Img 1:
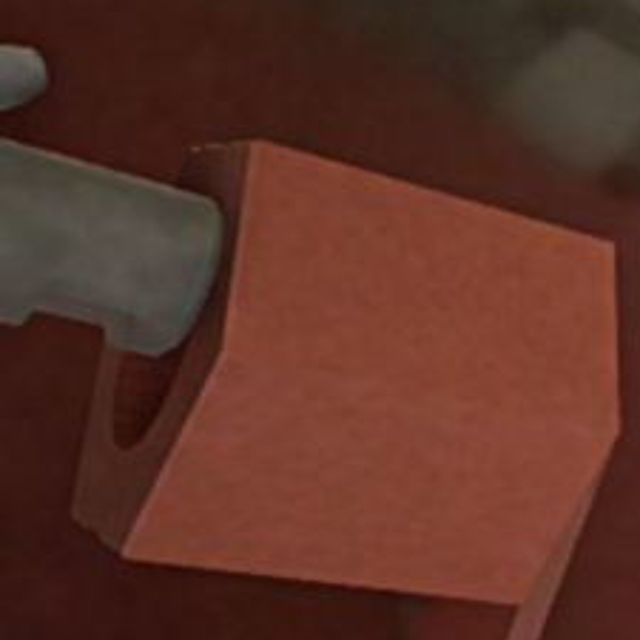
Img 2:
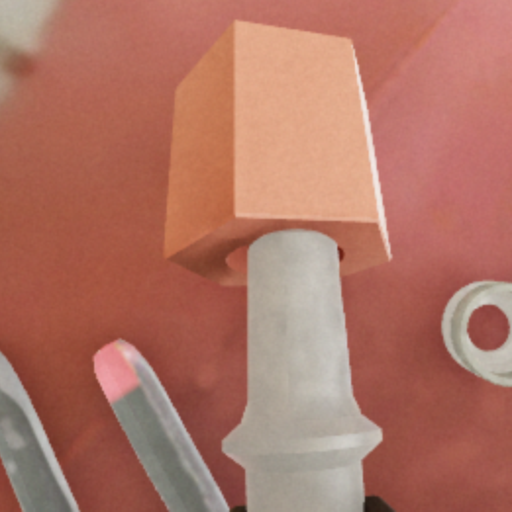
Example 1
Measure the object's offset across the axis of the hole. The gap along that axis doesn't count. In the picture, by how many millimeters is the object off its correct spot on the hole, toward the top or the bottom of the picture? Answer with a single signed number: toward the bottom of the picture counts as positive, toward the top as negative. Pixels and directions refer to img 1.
-6.1 mm
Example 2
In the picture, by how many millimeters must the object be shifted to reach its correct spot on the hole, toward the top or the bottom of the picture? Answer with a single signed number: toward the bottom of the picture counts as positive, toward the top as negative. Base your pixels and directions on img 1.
+6.1 mm
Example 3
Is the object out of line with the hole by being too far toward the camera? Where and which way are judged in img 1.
Yes
